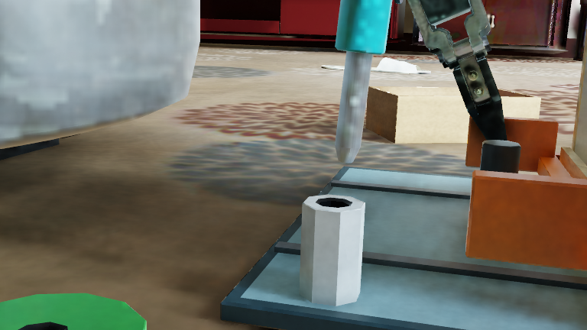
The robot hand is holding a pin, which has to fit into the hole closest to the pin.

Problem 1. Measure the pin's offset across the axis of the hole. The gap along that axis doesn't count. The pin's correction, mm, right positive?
-3.5 mm

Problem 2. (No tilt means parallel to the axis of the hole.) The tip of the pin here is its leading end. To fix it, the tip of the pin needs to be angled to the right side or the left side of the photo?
It needs to be angled to the right side.
